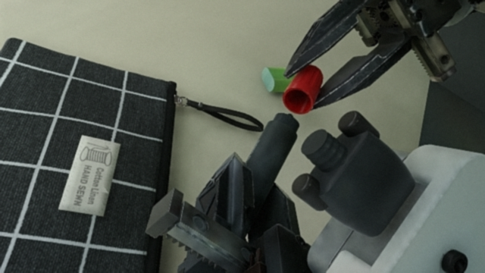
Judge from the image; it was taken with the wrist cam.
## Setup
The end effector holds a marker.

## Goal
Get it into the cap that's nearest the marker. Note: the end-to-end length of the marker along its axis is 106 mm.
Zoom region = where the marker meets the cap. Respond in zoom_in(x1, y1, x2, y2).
zoom_in(230, 50, 360, 180)
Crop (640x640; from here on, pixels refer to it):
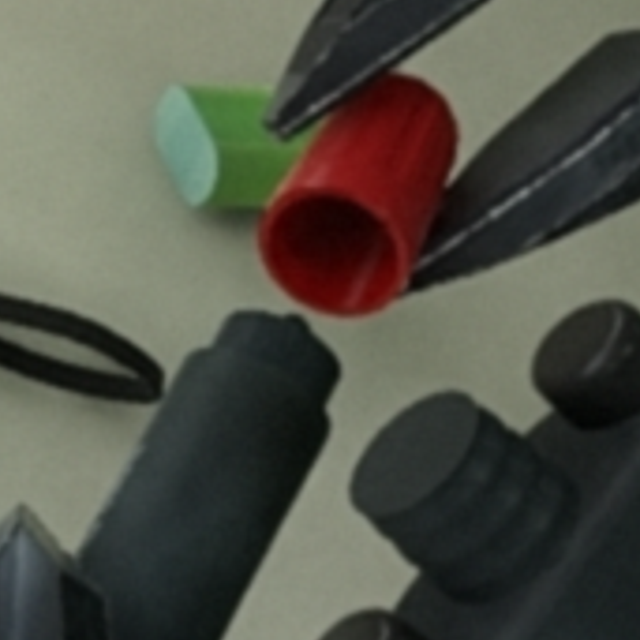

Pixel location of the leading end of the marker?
[299, 317]

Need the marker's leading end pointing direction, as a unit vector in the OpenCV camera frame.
[0.47, -0.79, 0.39]

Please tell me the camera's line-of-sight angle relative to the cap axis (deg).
37.8°

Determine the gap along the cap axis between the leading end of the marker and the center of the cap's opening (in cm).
1.3 cm

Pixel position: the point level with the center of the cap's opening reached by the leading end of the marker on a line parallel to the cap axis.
[331, 257]

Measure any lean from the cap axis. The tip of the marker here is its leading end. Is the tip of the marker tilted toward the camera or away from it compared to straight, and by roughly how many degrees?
Toward the camera, 20.3°

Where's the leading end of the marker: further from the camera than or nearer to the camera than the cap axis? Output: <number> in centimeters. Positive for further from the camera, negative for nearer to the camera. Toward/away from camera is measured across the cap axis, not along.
+0.1

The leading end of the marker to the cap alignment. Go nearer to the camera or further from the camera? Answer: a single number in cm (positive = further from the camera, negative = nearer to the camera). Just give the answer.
-0.1

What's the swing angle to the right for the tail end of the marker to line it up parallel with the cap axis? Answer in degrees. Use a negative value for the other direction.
+0.6

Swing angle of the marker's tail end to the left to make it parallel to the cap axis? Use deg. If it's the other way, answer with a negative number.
-0.6
